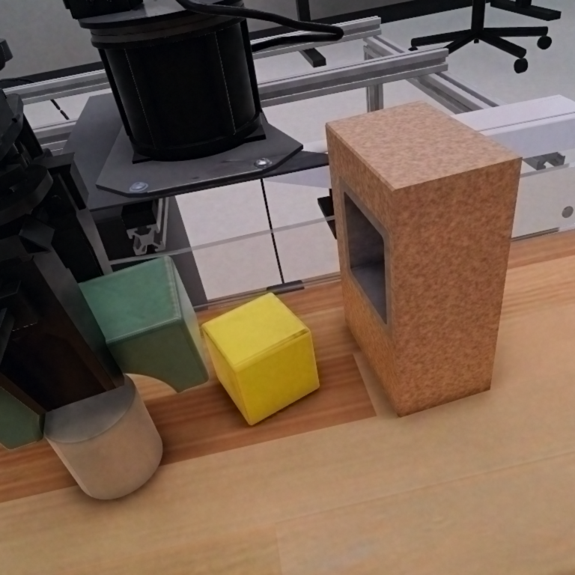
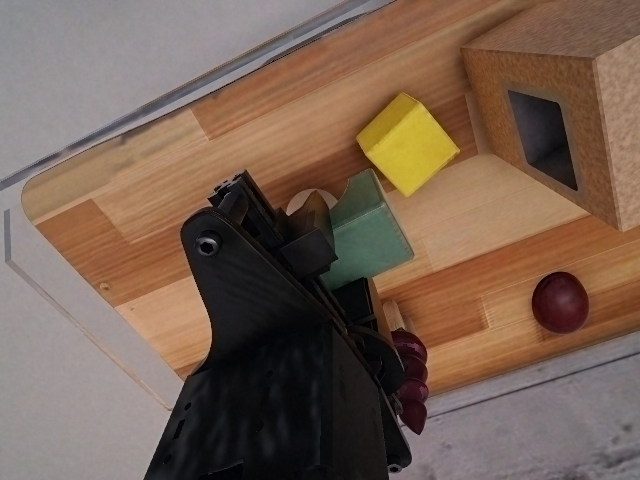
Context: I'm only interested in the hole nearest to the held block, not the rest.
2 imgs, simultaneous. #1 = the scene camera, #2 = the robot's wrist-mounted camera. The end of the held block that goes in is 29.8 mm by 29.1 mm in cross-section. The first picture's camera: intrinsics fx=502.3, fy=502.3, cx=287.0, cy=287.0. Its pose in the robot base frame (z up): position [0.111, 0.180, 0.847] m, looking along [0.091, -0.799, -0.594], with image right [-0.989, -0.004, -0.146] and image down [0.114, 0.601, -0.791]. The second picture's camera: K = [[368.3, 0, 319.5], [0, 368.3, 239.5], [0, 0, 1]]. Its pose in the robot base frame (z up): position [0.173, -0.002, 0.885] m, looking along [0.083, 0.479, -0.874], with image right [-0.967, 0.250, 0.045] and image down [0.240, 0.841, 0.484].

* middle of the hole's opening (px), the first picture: (364, 256)
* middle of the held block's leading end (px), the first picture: (191, 317)
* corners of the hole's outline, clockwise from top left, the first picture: (343, 189), (383, 238), (387, 326), (350, 270)
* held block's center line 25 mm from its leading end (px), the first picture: (109, 343)
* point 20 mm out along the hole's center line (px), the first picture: (303, 273)
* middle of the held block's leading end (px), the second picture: (393, 211)
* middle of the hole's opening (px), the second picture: (540, 138)
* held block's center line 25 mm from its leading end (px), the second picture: (337, 238)
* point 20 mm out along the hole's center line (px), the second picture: (485, 165)
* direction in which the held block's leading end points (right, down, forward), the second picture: [0.87, -0.43, -0.25]
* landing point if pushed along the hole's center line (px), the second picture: (535, 139)
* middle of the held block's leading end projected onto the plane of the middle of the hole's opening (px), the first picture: (367, 269)
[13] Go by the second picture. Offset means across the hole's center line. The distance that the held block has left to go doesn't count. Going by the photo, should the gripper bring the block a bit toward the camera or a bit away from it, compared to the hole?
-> A bit toward the camera, 4 mm.
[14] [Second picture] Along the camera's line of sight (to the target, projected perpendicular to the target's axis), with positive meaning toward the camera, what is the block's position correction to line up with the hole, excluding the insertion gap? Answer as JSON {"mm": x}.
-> {"mm": 4}
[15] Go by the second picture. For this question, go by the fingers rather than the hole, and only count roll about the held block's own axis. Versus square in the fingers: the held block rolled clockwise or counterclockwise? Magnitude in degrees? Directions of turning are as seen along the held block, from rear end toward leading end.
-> clockwise, 8°
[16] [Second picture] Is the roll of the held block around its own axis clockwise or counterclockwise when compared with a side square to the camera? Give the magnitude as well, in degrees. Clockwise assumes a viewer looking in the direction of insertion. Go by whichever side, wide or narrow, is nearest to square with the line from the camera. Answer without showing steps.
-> clockwise, 34°
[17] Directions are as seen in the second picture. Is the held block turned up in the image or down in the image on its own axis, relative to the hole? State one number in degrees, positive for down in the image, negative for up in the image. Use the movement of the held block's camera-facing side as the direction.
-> 6
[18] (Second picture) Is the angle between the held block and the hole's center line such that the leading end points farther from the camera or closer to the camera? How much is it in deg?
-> closer, 3°
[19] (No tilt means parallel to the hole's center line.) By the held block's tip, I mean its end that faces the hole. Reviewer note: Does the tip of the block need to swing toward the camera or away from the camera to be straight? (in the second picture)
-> The tip needs to swing 3° away from the camera.
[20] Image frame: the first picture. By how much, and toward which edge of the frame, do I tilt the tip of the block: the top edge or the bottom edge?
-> 3° toward the bottom edge
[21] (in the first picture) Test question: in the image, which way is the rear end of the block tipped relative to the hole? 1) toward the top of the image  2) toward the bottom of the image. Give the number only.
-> 2
